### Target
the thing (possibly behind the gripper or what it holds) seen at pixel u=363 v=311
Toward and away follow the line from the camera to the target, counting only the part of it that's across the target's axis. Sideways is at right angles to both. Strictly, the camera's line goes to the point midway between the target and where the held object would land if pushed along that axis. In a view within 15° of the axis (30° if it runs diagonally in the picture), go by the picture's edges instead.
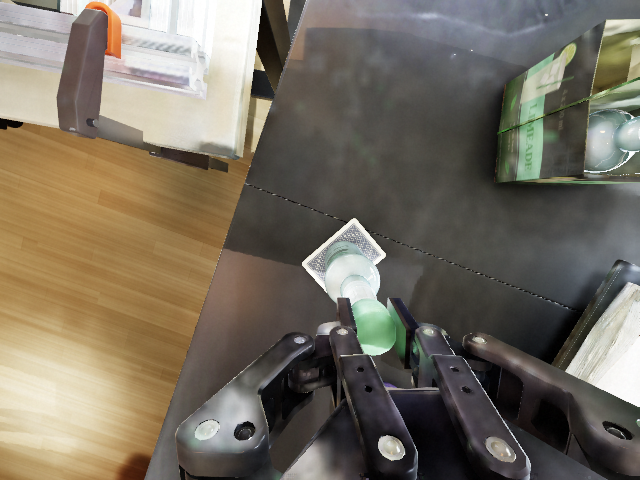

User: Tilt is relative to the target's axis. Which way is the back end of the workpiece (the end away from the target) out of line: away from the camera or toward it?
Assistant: Toward it
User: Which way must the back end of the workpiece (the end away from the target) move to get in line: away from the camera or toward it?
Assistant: Away from the camera
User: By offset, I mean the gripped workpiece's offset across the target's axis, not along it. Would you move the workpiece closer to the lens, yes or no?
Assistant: No
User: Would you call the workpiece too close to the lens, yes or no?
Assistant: Yes
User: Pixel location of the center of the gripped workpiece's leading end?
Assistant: x=367, y=317
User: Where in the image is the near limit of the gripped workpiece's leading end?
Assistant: x=359, y=299
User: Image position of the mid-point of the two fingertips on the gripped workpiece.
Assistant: x=367, y=312
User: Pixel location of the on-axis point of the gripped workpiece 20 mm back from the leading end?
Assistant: x=373, y=331
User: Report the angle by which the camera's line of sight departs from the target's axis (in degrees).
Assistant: 25°
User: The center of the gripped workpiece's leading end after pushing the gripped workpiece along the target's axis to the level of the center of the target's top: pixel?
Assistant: x=363, y=308
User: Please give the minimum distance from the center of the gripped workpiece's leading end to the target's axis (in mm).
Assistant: 2.0 mm
